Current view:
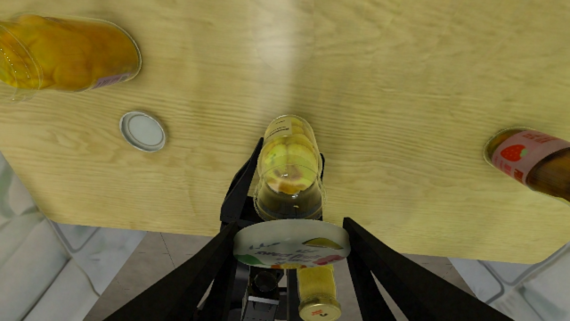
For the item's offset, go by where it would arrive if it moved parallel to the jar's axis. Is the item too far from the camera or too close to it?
Too close to the camera, by 11.6 mm.
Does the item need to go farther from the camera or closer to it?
Farther from the camera, by 11.6 mm.
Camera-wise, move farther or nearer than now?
Farther
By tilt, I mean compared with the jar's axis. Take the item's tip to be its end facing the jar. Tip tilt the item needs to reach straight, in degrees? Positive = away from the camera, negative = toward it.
+21°
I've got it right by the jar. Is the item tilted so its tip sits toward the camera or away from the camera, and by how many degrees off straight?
Tip toward the camera, 21°
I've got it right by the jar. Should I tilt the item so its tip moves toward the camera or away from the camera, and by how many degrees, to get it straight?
Tip away from the camera, 21°
